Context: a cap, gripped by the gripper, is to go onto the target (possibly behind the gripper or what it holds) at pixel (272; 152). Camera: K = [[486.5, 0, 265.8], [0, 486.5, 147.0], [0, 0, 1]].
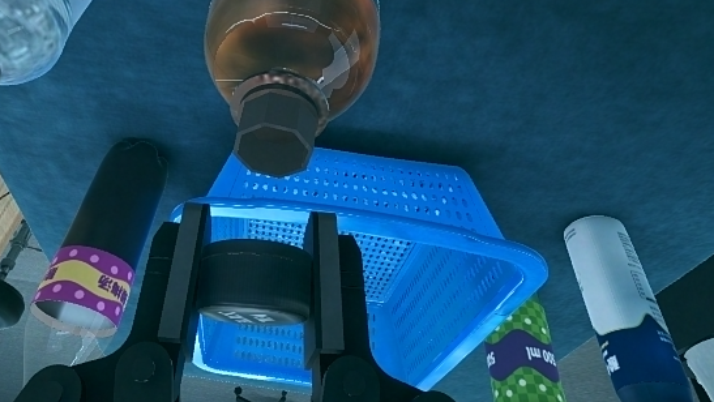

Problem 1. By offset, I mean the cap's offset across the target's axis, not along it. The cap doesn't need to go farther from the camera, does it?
No, it doesn't.
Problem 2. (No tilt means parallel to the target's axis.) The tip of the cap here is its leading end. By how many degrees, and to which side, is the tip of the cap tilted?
5° to the left
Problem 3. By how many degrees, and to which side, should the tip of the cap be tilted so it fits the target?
5° to the right
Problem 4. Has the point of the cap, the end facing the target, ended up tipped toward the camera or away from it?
Toward the camera
